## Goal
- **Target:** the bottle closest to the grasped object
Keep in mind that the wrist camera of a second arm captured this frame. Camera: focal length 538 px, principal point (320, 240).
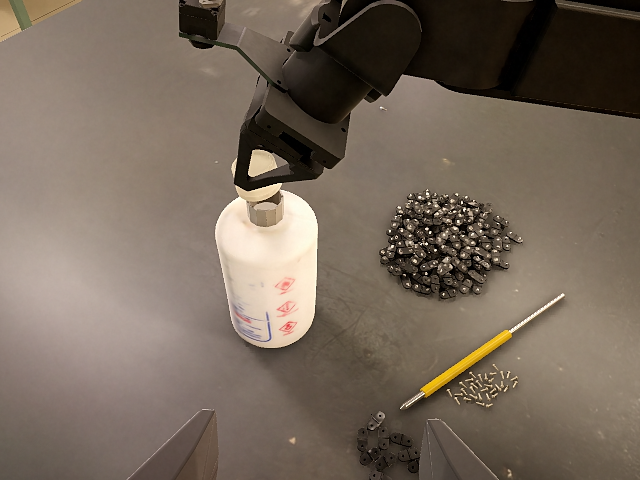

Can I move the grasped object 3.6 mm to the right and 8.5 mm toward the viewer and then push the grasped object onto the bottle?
Not yet. Tilt the grasped object's rear end 9° to the right and 3° toward the viewer, pivoting on its bottom. Then make that move, and slide it straight on.
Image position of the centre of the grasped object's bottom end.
(259, 185)
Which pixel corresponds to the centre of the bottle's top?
(264, 197)
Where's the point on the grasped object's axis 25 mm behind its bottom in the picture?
(253, 163)
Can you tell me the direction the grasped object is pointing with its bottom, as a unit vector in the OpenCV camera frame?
[0.14, 0.65, 0.75]
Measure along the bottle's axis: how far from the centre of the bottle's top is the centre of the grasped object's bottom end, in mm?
6.3 mm
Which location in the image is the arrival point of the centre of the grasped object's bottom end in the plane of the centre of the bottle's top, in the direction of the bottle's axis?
(260, 190)
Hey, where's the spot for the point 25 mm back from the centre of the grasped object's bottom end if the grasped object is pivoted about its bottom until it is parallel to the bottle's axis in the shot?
(258, 164)
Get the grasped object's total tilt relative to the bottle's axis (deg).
10°
